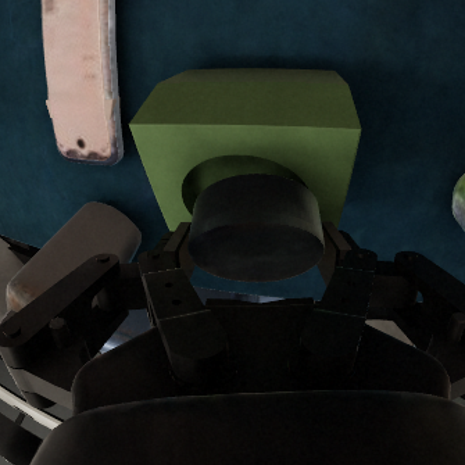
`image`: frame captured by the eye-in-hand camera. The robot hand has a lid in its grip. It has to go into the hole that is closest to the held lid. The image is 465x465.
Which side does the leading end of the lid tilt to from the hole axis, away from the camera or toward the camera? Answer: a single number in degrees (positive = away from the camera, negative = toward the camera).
-4
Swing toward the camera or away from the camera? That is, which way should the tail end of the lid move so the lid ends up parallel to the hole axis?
Toward
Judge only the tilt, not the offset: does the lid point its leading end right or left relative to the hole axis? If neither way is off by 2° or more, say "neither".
Left
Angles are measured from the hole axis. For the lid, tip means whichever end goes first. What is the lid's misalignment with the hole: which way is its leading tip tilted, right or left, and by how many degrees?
Left, 7 degrees
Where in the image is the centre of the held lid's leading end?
[256, 214]
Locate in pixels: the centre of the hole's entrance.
[245, 204]
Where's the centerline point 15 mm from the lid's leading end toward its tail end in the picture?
[256, 240]
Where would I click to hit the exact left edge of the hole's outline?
[181, 194]
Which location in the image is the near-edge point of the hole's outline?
[251, 155]
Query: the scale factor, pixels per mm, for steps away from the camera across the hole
1.2
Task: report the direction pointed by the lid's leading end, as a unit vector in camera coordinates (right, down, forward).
[0.00, -0.72, 0.69]
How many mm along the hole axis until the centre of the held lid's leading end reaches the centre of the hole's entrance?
6 mm
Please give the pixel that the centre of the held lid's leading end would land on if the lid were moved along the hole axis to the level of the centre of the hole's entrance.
[257, 204]
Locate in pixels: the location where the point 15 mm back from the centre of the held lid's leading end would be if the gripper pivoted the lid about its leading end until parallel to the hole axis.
[253, 239]
